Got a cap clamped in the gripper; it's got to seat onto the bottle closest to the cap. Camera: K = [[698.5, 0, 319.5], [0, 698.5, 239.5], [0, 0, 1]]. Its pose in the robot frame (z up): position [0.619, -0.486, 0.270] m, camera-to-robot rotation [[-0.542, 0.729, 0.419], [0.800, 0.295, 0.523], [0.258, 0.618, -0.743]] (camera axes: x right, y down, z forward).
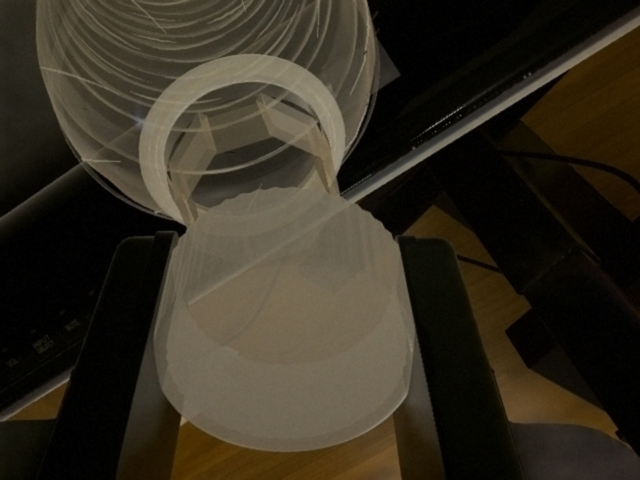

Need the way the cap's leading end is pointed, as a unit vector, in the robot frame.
[-0.06, 0.23, -0.97]

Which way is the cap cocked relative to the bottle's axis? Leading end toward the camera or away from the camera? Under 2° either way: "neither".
Away

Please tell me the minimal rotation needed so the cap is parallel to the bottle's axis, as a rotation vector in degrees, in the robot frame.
[-14, -3, 0]

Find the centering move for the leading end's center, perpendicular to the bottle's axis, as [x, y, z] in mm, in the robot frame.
[-0.2, 0.2, 0.0]

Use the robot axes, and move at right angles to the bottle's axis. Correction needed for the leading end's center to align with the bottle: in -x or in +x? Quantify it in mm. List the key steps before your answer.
Move right ≈ 0.3 mm, along [-0.72, 0.70, 0.00]
Move away from the camera ≈ 0.0 mm, along [0.70, 0.72, 0.00]
x: 0.3 × -0.72 + 0.0 × 0.7 = -0.2 mm
=> -x, 0.2 mm

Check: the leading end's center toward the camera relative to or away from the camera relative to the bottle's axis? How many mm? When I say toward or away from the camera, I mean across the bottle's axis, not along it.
0.0 mm

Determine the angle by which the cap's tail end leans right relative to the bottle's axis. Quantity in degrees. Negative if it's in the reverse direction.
-12

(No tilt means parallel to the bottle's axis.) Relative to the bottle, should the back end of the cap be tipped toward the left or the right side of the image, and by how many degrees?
Toward the right side, 12 degrees

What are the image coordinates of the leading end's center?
(287, 289)

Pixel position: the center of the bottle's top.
(261, 202)

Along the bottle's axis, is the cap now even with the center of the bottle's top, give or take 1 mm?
No

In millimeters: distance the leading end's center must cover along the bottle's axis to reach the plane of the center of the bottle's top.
18.2 mm

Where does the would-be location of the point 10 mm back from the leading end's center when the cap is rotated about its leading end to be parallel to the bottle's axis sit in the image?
(308, 349)

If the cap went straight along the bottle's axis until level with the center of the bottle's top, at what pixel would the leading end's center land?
(259, 202)
